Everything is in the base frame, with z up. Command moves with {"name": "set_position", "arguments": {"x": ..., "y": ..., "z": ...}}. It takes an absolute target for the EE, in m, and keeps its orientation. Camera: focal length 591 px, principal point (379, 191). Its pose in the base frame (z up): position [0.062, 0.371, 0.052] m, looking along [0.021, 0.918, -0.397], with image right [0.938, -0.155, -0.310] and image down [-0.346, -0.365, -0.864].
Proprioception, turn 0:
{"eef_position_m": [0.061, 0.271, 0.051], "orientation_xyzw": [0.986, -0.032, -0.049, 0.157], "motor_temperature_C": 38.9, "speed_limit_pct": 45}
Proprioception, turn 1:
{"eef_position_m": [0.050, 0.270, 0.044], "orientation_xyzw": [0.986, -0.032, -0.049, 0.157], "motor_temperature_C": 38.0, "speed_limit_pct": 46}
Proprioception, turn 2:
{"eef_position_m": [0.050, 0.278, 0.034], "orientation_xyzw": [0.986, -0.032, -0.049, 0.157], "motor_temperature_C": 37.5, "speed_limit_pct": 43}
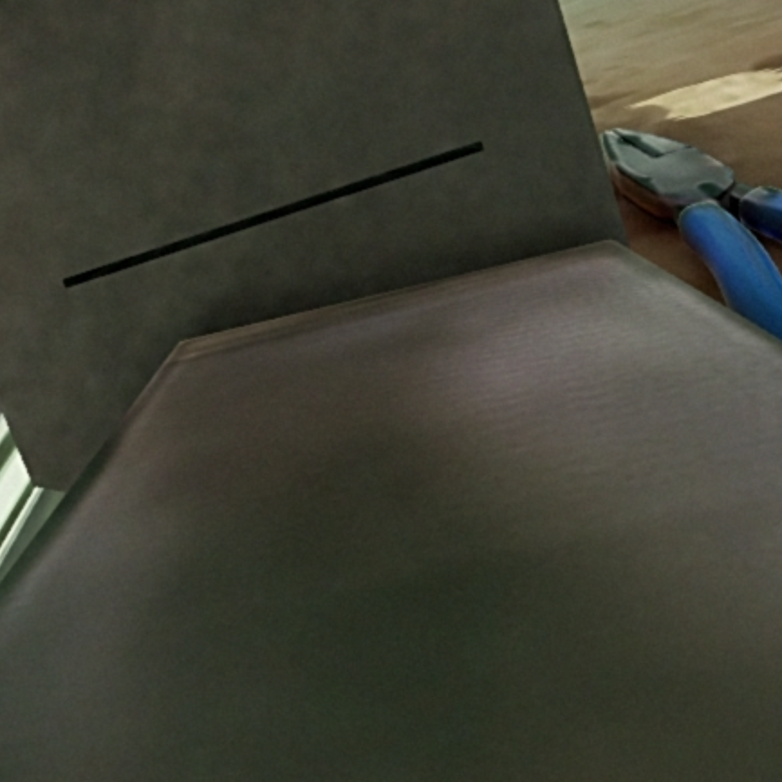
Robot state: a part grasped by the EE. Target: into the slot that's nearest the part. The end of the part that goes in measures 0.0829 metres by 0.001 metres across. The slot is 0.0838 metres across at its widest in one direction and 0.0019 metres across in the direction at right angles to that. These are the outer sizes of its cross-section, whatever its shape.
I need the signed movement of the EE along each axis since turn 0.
[-0.011, 0.007, -0.017]
